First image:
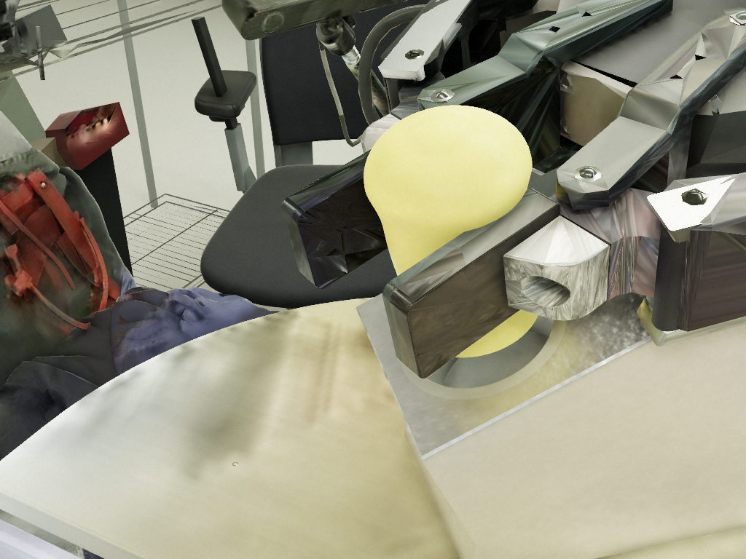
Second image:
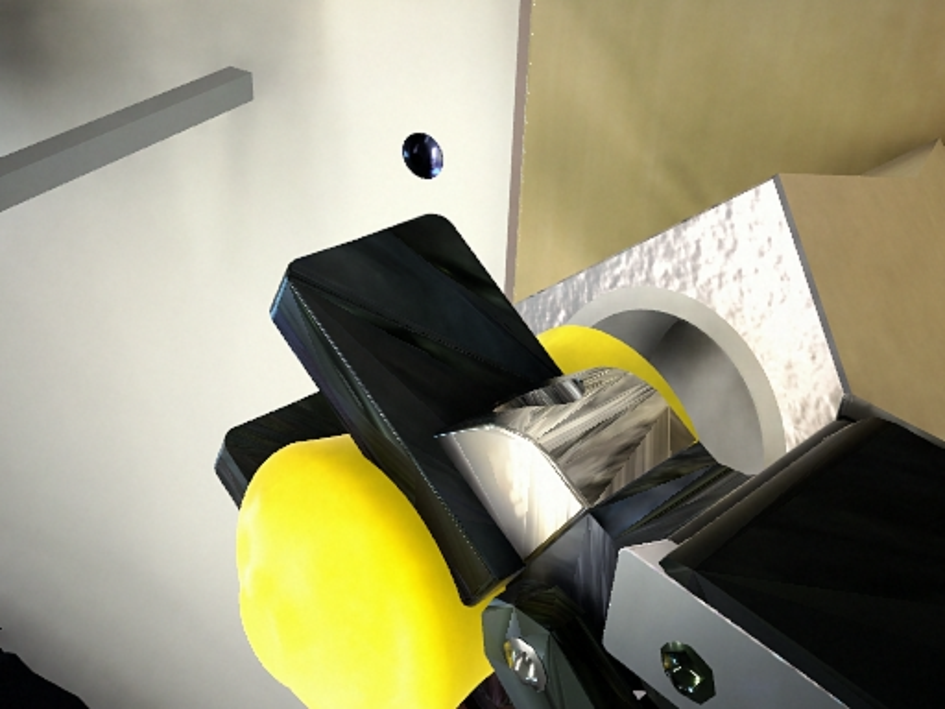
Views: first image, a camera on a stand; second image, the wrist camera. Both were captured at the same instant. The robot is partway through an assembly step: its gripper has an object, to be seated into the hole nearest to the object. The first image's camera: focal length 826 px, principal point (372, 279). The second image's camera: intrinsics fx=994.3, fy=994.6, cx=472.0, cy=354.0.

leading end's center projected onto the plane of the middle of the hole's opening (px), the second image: (649, 440)
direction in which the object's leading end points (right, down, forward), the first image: [0.18, 0.68, 0.71]
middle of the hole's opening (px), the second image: (646, 440)
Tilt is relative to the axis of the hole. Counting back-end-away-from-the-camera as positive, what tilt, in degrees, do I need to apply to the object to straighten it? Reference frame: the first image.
7.4 degrees
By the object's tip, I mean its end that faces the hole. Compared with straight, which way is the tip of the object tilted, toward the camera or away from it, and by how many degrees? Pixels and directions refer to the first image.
Away from the camera, 7.4°
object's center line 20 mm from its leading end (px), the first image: (457, 237)
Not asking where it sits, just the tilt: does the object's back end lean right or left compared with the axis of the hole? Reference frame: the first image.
right
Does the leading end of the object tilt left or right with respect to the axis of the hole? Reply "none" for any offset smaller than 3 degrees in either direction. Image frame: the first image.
left
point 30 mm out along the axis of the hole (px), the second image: (482, 483)
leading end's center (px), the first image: (466, 300)
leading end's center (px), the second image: (603, 452)
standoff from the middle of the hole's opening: 9.5 mm
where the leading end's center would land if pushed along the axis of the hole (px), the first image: (479, 326)
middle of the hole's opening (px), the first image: (479, 328)
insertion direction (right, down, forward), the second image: [0.74, -0.10, 0.67]
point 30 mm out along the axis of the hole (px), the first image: (436, 236)
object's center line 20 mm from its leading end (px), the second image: (485, 516)
